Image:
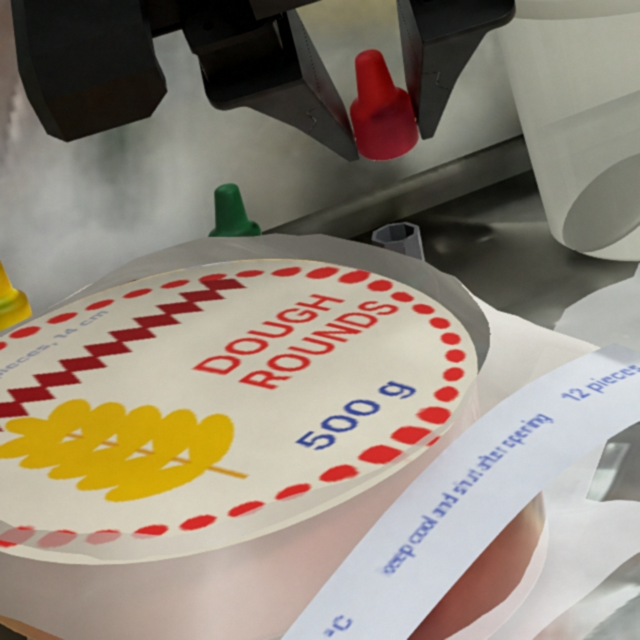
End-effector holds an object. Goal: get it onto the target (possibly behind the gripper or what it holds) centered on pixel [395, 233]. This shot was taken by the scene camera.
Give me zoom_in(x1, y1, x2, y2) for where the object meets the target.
zoom_in(270, 10, 570, 310)
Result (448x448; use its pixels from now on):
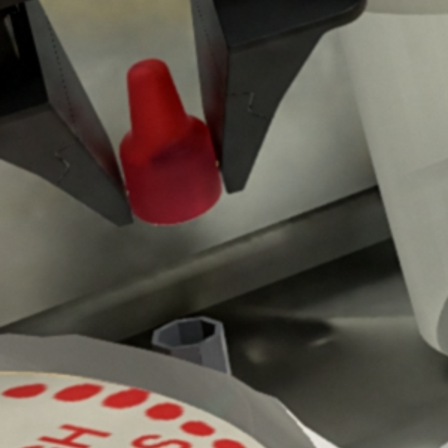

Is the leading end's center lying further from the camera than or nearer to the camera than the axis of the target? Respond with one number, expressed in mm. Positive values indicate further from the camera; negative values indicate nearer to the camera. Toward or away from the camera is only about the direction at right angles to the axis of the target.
-7.1

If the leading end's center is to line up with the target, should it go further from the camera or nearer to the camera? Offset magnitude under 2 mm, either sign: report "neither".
Further

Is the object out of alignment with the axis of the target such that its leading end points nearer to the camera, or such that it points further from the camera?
Further

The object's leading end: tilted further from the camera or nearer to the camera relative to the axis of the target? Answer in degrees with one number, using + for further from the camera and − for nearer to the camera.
8

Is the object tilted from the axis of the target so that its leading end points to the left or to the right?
Right

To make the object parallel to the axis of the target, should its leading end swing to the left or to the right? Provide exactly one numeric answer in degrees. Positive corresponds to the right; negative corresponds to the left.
-5
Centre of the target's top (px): (186, 333)
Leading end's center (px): (178, 201)
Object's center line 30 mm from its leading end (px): (144, 82)
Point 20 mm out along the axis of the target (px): (172, 253)
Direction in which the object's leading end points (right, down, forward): [0.26, 0.79, 0.56]
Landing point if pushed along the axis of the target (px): (203, 343)
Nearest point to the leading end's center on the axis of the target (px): (161, 192)
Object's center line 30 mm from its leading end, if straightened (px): (154, 72)
